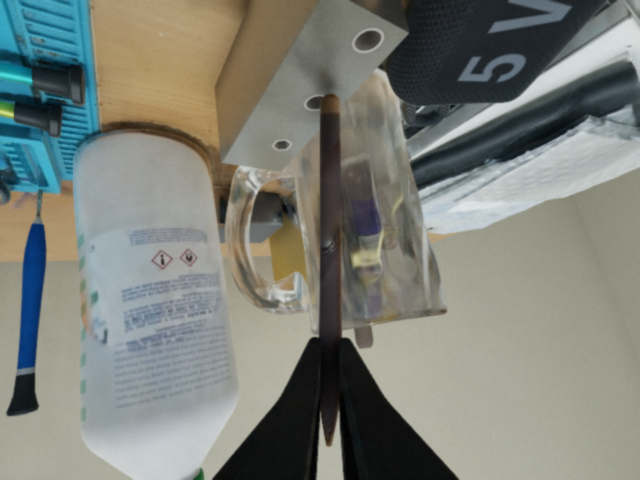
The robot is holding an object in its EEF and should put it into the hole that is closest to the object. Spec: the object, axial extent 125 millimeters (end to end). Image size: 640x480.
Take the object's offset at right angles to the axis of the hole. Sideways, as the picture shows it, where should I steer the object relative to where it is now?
Further left
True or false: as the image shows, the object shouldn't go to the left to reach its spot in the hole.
False
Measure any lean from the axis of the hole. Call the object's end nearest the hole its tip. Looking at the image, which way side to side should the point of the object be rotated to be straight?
Left
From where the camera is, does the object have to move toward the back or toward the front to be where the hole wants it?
back
